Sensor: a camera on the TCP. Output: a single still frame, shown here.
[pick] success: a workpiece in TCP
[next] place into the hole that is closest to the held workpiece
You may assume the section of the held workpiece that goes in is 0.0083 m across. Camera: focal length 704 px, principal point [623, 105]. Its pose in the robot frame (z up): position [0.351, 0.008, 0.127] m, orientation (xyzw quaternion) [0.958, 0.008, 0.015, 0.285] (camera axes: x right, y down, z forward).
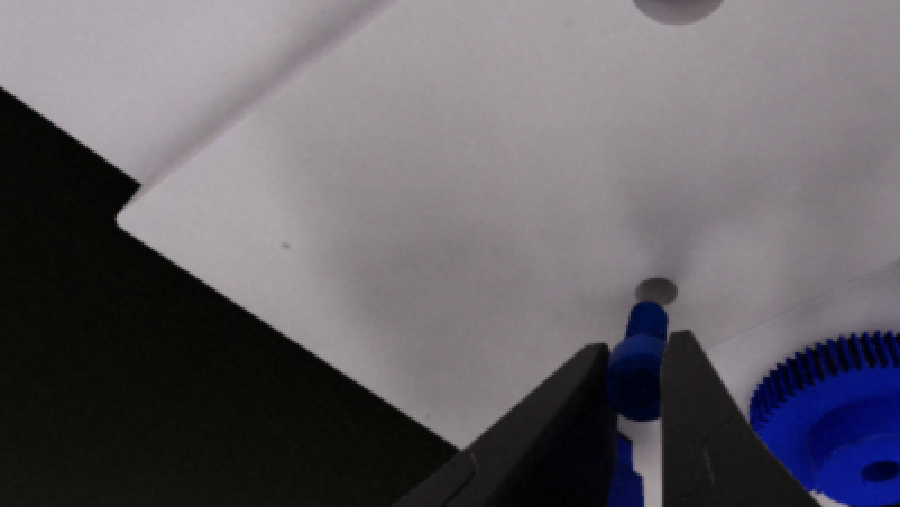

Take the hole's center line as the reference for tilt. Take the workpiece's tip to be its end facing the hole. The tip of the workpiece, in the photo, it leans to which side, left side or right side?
right
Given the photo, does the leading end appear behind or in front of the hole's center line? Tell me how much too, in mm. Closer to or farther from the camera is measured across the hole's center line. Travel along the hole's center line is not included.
behind, 0.1 mm
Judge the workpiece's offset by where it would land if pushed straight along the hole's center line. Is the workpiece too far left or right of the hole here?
left
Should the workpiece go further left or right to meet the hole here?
right
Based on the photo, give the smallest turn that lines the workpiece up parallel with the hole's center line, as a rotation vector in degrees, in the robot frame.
[26, 7, 0]
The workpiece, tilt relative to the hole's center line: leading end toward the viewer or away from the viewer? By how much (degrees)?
away, 26 degrees
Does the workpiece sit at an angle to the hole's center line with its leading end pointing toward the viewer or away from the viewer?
away
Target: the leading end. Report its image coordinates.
[648, 318]
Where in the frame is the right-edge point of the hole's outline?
[677, 292]
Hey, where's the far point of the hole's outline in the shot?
[657, 307]
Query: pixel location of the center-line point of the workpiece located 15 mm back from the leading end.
[644, 352]
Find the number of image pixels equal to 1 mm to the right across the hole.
4.6
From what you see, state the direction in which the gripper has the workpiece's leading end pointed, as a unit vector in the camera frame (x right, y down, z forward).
[0.09, -0.13, 0.99]
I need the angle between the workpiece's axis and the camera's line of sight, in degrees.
24 degrees
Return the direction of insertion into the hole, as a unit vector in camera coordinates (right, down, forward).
[-0.02, -0.55, 0.84]
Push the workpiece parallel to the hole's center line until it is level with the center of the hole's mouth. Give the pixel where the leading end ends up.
[647, 294]
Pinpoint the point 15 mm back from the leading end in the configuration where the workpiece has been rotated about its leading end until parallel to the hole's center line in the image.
[652, 380]
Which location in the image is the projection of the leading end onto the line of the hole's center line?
[658, 317]
